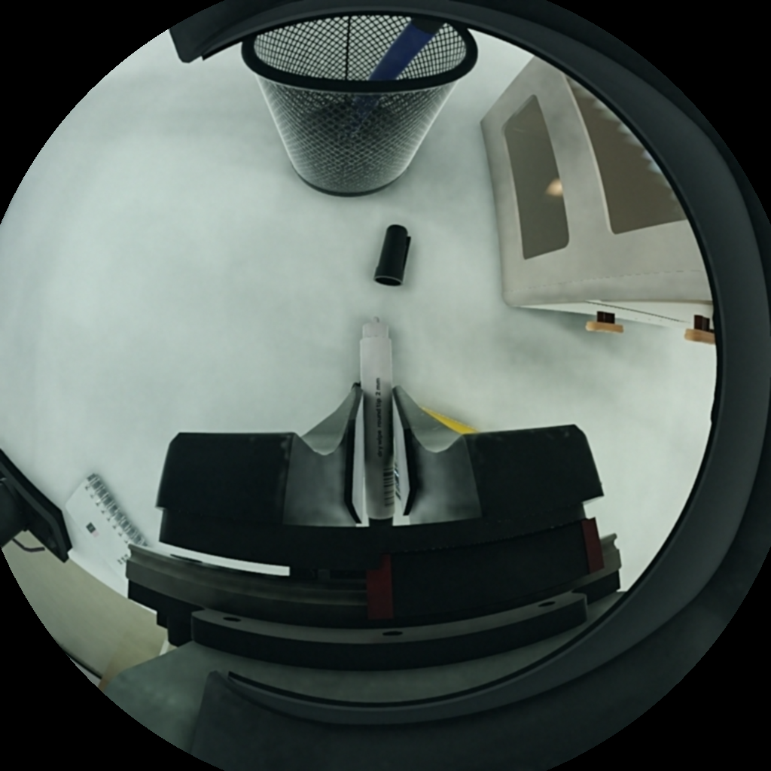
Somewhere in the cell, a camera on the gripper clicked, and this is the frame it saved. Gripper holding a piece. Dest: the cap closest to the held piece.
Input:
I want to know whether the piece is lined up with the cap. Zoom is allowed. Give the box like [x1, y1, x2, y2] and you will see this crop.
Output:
[310, 250, 510, 450]
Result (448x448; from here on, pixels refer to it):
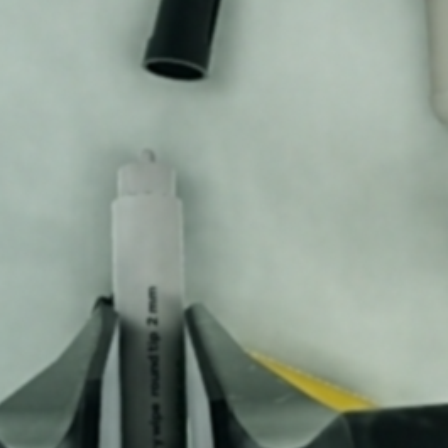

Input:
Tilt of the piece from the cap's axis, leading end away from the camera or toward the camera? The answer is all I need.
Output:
Away

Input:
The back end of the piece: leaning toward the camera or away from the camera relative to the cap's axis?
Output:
Toward

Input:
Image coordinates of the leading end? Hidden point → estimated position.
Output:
(147, 149)

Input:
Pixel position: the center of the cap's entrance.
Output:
(175, 70)

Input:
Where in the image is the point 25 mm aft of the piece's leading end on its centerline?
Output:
(149, 254)

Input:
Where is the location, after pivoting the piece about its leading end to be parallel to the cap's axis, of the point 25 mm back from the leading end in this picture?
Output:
(129, 254)

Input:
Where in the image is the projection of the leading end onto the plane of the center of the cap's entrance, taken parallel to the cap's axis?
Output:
(161, 66)

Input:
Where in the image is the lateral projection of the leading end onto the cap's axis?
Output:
(160, 152)

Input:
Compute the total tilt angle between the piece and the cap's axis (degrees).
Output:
14.4 deg
